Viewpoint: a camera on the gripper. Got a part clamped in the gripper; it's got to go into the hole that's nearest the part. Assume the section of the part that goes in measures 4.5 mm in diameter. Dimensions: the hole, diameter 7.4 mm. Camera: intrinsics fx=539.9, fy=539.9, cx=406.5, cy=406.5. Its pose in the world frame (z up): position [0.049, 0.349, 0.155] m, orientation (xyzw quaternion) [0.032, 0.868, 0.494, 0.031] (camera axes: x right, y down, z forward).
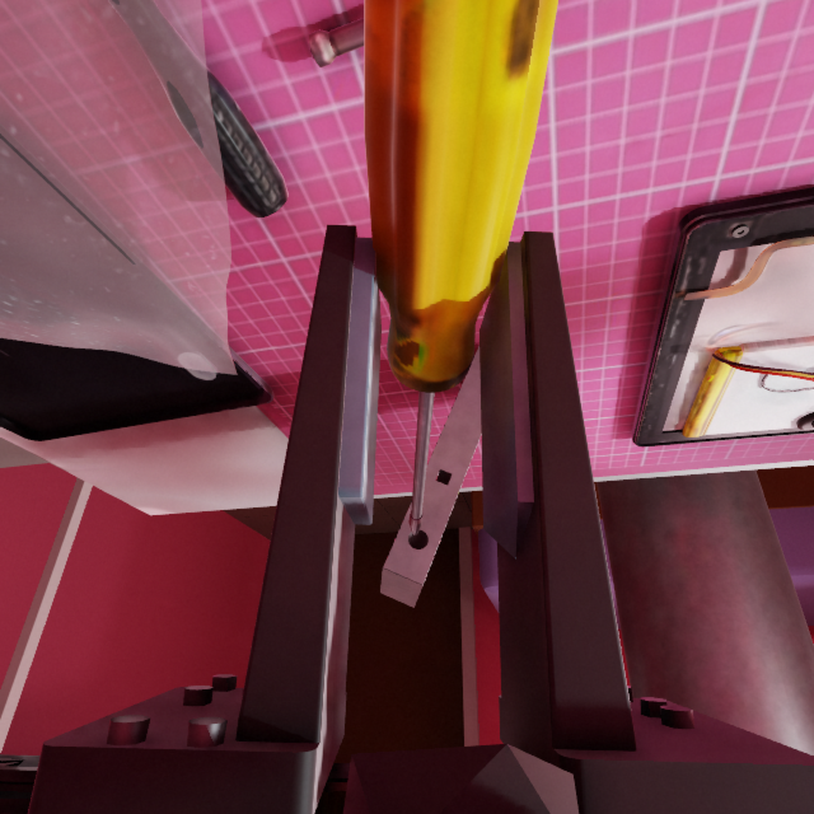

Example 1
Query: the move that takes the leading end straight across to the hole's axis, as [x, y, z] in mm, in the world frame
[-2.4, 0.4, -2.3]
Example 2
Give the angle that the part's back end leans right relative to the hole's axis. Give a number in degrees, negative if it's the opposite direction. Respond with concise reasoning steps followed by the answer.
Leading end at (414,532)
50 mm back along its center line: (419,467)
If it were straight, that would be at (429,473)
The difference has a component of 11.3 px left
At about 3.81 px/mm, that's 11.3 / 3.81 = 3.0 mm
Its back end leans asin(3.0 / 50) = 3° that way, so its leading end points right
Answer: -3
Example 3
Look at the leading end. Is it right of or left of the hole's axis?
Left
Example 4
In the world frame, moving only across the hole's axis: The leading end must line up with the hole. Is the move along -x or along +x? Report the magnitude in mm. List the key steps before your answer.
Move right ≈ 1.8 mm, along [-0.96, 0.15, 0.23]
Move farther from the camera ≈ 2.8 mm, along [-0.23, 0.03, -0.97]
x: 1.8 × -0.96 + 2.8 × -0.23 = -2.4 mm
Answer: 2.4 mm -x
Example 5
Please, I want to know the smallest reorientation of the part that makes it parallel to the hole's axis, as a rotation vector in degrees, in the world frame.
[-2, 0, -3]
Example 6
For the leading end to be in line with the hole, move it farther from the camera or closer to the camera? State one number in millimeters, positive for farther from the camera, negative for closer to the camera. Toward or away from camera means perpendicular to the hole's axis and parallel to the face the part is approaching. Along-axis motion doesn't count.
2.8
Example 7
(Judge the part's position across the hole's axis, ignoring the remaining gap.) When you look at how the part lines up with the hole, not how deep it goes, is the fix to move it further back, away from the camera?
Yes
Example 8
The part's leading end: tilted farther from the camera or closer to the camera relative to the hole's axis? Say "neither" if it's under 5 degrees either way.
neither
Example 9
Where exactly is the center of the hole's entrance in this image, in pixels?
(418,539)
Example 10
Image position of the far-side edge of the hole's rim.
(420,530)
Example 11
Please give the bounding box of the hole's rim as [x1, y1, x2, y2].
[408, 529, 428, 549]
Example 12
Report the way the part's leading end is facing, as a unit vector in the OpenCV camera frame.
[-0.01, 0.54, 0.84]
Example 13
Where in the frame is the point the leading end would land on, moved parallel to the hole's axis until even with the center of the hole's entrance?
(411,545)
